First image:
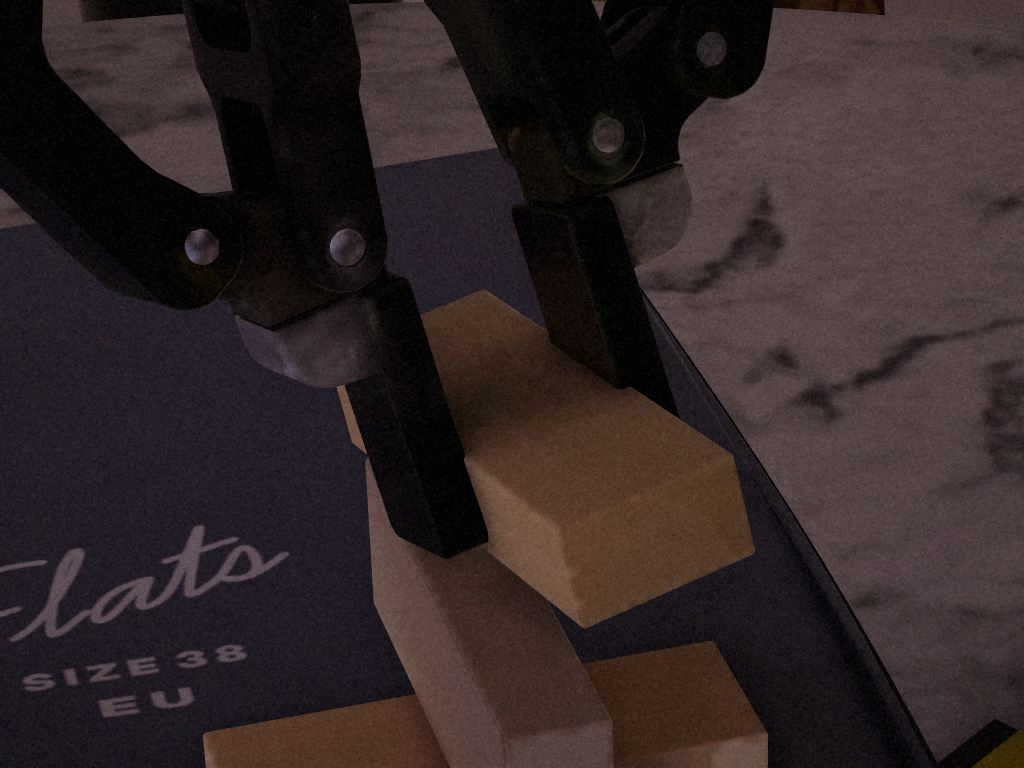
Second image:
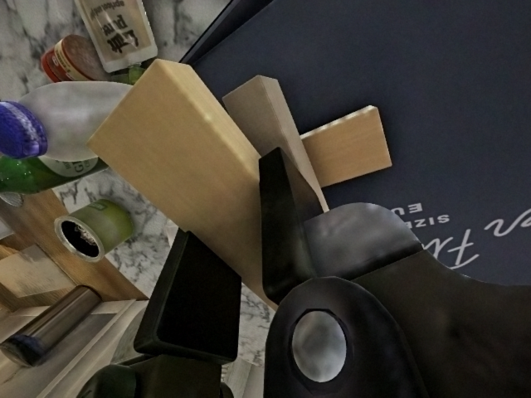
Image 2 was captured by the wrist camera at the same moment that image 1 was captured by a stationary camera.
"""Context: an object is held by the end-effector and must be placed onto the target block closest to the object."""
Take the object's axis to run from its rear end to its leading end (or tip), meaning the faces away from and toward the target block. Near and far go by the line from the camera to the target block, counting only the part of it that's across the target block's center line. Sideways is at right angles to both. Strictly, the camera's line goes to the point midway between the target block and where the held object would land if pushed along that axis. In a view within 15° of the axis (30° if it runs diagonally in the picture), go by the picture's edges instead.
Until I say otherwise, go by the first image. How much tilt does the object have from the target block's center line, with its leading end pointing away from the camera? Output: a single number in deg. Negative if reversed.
-4.6
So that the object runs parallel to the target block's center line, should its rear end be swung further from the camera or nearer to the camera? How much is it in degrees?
Nearer, 4.6°
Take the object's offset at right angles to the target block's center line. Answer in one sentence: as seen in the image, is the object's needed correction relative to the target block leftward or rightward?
Its needed correction is leftward.
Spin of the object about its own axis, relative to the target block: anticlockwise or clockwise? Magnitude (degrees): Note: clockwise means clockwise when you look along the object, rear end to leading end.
Anticlockwise, 10.5°
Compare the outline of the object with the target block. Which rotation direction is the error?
Counterclockwise
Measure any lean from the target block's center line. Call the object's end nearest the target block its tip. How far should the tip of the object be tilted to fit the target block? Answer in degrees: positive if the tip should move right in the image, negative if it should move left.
-11.0°
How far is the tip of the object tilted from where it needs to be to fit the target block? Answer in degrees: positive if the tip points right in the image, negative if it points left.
+11.0°
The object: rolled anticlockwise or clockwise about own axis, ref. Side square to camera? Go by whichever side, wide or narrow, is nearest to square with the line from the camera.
Anticlockwise
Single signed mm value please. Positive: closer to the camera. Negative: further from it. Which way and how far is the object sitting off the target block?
2
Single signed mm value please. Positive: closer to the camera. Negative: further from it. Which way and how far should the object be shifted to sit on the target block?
-2
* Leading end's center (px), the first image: [543, 496]
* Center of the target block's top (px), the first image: [481, 580]
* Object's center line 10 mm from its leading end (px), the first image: [526, 430]
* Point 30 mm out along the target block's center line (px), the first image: [473, 389]
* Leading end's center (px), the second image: [250, 204]
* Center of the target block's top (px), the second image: [286, 190]
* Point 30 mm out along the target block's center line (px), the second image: [264, 241]
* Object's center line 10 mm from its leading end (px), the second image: [245, 223]
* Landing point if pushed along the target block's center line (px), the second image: [262, 187]
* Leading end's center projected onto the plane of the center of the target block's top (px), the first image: [546, 586]
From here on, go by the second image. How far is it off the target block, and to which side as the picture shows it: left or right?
8 mm to the left
